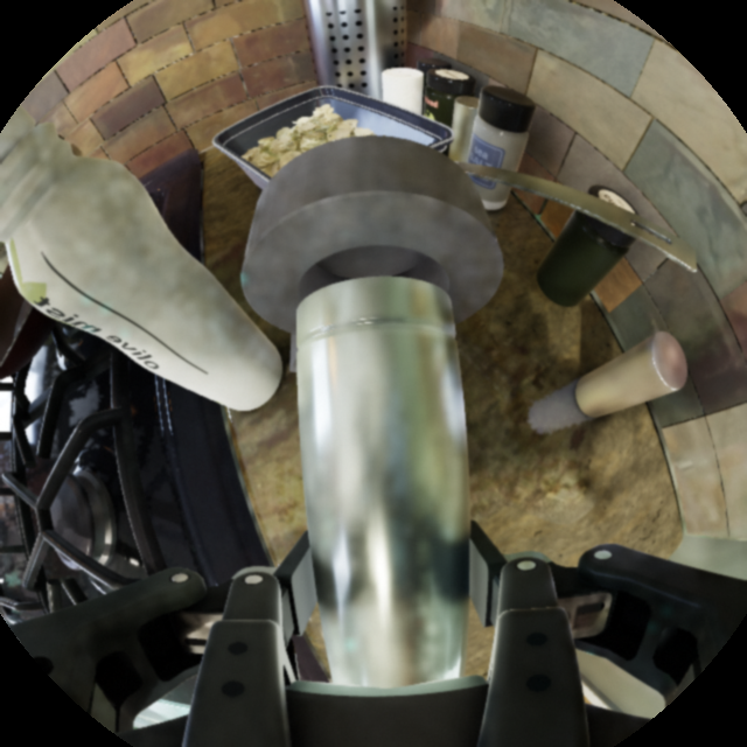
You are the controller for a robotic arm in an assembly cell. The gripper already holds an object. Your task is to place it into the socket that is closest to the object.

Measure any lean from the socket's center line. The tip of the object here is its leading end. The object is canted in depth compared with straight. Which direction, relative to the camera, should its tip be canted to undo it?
Away from the camera
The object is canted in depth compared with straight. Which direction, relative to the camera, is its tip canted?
Toward the camera
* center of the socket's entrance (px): (373, 295)
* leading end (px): (374, 311)
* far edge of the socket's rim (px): (376, 328)
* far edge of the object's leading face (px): (375, 333)
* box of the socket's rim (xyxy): [297, 245, 448, 328]
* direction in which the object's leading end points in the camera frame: [-0.07, -0.98, 0.17]
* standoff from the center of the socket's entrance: 6.6 mm
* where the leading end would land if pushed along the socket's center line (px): (373, 295)
